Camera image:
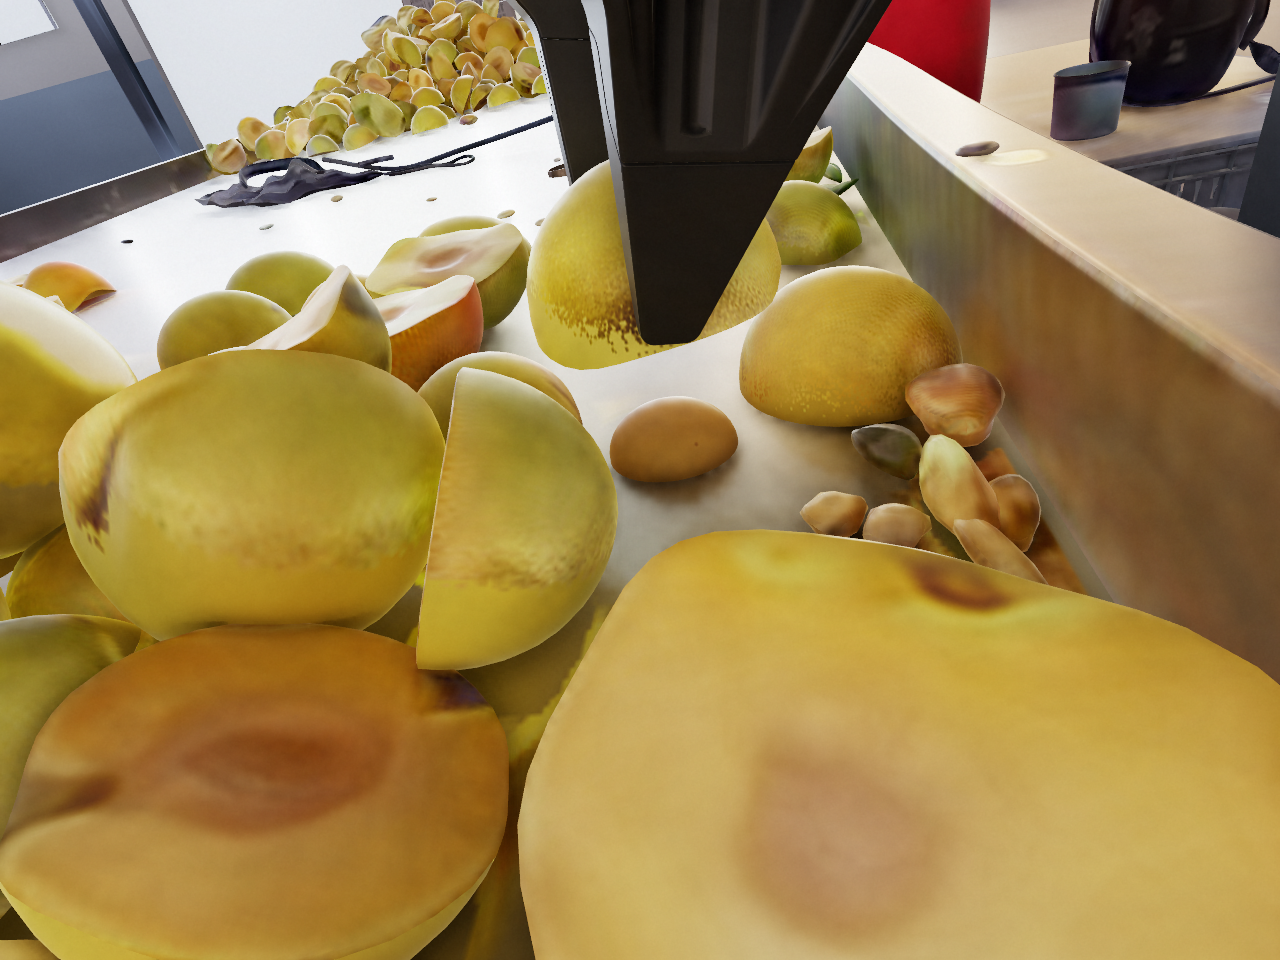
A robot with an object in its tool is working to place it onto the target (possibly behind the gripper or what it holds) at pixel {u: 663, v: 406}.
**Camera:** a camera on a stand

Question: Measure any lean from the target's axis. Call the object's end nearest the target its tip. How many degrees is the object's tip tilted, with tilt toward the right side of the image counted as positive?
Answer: 4°
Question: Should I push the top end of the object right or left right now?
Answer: Right
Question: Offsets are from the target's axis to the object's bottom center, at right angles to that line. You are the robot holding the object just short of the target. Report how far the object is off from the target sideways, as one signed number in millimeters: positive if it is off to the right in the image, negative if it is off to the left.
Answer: +3 mm
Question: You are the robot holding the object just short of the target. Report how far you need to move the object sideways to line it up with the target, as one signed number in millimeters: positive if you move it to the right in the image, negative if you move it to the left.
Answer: -3 mm
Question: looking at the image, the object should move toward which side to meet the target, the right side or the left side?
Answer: the left side
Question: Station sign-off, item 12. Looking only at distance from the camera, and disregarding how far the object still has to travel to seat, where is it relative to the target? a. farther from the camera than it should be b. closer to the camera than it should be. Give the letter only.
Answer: b
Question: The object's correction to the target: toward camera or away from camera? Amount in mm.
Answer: Away from camera, 3 mm.
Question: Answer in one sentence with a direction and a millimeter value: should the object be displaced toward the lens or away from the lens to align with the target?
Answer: It should be displaced 3 mm away from the lens.
